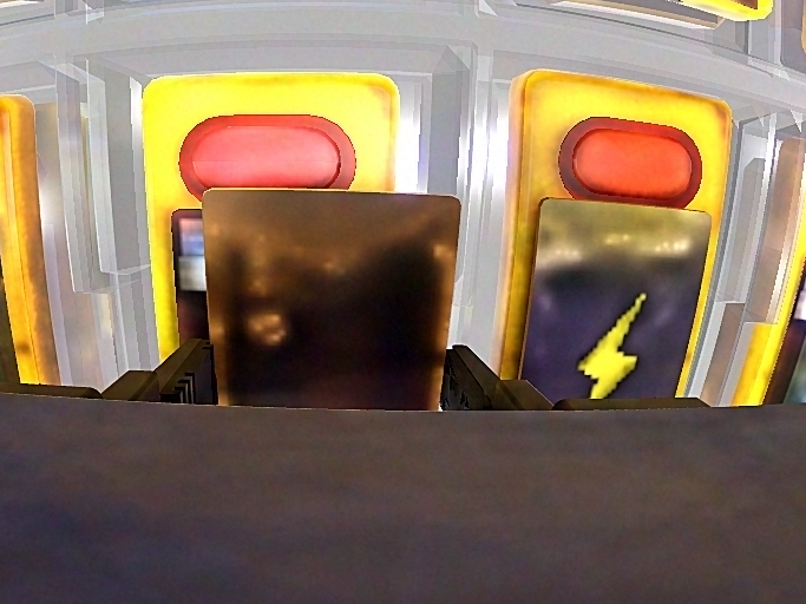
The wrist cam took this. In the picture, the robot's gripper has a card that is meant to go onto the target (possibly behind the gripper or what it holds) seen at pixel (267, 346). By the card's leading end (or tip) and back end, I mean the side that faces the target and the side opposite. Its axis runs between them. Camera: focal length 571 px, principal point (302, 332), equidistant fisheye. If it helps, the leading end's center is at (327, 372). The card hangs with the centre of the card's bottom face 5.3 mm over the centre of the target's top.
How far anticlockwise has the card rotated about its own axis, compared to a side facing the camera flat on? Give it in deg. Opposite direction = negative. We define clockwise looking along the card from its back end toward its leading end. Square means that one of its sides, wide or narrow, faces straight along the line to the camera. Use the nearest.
2

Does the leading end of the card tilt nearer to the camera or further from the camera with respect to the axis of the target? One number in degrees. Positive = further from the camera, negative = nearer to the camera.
-1

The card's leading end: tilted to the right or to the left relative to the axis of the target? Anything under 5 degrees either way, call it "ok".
ok

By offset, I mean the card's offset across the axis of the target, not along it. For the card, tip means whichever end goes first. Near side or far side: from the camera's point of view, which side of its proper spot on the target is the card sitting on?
Far side

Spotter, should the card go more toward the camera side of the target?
Yes

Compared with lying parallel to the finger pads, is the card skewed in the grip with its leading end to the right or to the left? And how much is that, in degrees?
Hard to tell from this view: probably between 12 degrees left and 21 degrees right. I'd look again from closer, or from another side.

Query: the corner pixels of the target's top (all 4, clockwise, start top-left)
(138, 79), (400, 75), (368, 545), (180, 530)

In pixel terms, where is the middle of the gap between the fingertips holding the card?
(326, 373)

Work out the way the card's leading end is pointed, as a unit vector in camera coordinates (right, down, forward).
[0.07, -0.42, 0.91]

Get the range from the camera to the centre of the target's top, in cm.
14.0 cm

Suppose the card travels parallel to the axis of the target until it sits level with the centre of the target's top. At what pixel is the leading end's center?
(328, 362)
